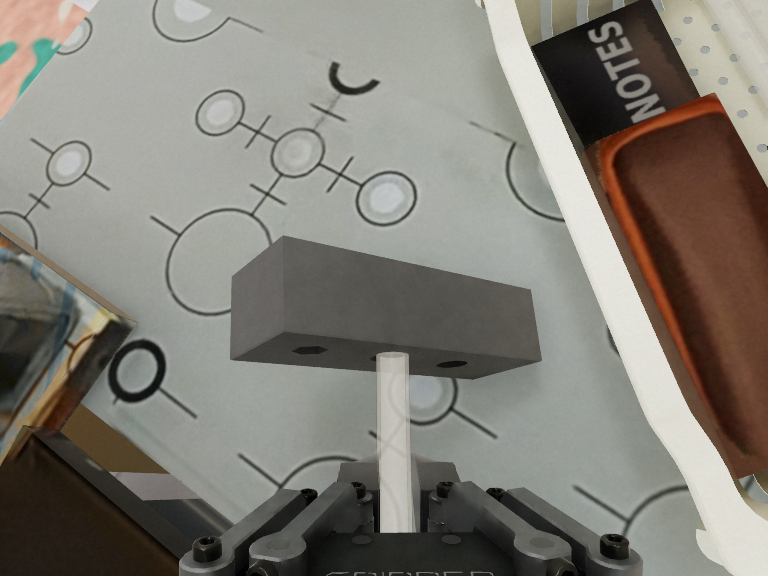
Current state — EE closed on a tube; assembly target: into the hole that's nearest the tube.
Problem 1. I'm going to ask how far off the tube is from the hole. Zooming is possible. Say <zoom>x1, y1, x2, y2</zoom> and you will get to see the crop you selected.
<zoom>320, 320, 480, 480</zoom>
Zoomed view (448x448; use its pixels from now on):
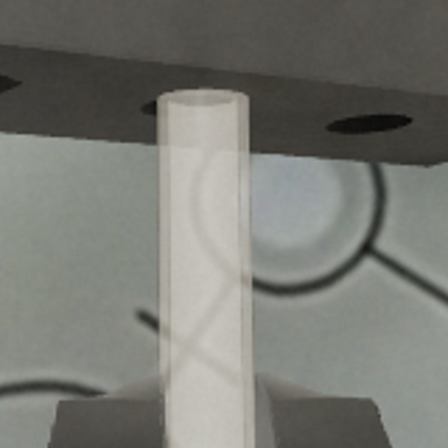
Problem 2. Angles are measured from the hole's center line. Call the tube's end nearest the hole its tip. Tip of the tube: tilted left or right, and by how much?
Right by 3°
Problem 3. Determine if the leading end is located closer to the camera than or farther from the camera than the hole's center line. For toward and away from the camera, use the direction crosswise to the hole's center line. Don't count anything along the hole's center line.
closer
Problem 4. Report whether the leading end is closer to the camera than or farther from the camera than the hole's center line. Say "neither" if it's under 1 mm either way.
closer
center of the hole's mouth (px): (187, 106)
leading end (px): (202, 98)
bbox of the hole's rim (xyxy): [140, 95, 234, 117]
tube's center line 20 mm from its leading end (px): (204, 240)
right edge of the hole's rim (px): (235, 103)
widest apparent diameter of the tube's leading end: 91 px
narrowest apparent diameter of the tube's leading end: 19 px
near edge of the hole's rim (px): (186, 95)
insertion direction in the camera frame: [-0.07, -0.94, 0.33]
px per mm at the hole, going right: 6.8
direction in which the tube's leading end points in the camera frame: [-0.01, -0.95, 0.32]
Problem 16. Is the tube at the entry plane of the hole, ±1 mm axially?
yes
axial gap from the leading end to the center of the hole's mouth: 0.0005 m
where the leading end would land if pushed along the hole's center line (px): (202, 95)
